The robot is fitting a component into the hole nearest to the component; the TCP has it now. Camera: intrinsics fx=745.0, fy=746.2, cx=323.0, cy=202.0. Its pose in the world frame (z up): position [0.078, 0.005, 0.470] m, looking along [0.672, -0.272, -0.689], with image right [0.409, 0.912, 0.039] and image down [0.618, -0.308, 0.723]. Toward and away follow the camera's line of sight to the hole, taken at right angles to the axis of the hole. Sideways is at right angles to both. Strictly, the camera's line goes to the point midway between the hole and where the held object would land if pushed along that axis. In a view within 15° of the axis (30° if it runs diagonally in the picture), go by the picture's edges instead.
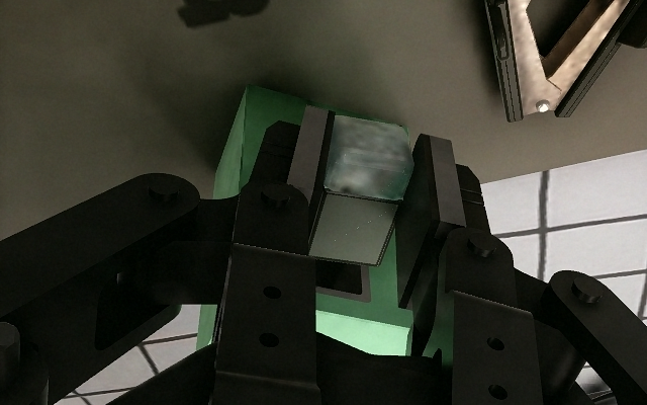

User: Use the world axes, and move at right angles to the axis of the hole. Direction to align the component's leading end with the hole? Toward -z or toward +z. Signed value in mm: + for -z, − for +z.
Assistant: -1
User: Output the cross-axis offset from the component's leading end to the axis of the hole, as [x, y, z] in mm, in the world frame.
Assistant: [-1.9, -2.0, 1.0]
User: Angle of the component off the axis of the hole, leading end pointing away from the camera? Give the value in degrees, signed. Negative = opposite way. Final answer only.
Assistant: -4
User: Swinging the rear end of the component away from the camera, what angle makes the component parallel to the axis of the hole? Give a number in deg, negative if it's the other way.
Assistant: -4
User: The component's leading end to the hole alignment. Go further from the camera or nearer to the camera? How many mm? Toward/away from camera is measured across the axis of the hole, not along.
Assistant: 2 mm nearer
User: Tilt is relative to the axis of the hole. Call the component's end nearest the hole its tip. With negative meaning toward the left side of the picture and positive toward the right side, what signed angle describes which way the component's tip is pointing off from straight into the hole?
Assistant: +9°
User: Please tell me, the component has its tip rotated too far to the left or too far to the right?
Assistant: Too far to the right.
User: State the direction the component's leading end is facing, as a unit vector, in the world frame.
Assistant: [0.78, -0.61, 0.12]
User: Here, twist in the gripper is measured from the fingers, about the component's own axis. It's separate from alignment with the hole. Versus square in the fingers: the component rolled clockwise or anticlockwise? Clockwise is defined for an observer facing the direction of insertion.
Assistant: anticlockwise
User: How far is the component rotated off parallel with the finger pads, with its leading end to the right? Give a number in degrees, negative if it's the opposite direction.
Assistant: 0
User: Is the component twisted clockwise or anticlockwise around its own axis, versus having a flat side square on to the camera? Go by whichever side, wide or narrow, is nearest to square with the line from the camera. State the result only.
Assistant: anticlockwise
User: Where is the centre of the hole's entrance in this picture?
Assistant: (320, 256)
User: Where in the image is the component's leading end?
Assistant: (338, 241)
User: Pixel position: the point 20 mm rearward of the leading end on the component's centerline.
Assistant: (359, 178)
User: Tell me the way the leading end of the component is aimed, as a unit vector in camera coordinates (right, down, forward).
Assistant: [-0.23, 0.76, 0.61]
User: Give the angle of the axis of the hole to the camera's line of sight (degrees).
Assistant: 44
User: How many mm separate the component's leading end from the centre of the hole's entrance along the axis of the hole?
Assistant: 6 mm
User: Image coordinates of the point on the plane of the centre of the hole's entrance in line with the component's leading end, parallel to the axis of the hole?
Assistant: (330, 255)
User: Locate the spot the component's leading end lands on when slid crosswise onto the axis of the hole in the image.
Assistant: (328, 241)
